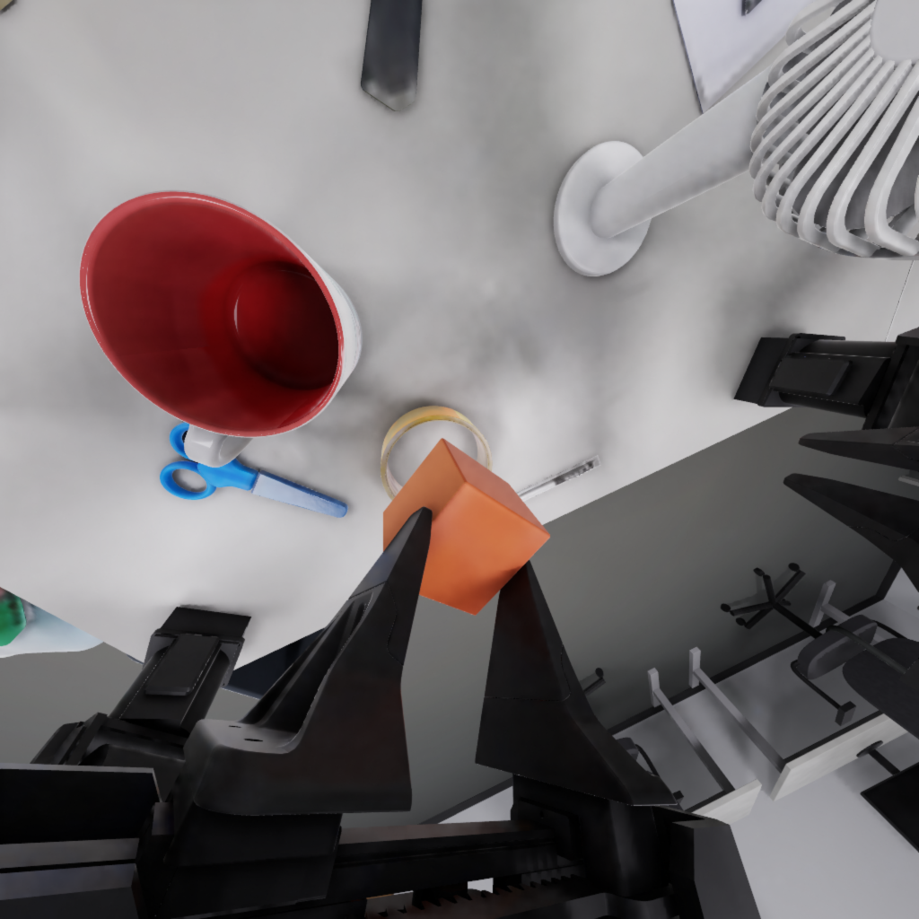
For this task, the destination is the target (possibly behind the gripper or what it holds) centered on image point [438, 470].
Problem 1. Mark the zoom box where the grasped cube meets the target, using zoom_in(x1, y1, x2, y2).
zoom_in(240, 310, 560, 630)
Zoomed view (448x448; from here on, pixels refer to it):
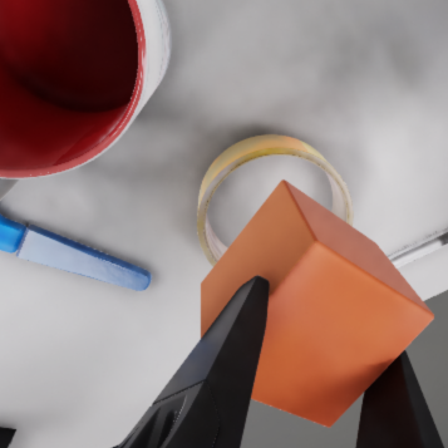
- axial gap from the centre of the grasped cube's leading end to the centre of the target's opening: 63.7 mm
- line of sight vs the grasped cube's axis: 34°
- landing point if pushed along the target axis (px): (269, 200)
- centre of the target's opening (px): (278, 225)
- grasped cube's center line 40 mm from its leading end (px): (317, 330)
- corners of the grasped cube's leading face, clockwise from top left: (282, 177), (376, 243), (298, 332), (199, 283)
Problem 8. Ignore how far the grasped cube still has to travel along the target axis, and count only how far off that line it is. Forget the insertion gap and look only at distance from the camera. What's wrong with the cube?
Too close to the camera.
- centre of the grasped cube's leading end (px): (291, 262)
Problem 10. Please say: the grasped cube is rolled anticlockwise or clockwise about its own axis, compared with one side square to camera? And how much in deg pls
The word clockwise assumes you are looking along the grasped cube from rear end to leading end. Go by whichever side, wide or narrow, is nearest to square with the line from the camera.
anticlockwise, 34°
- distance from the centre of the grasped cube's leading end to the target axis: 16.1 mm
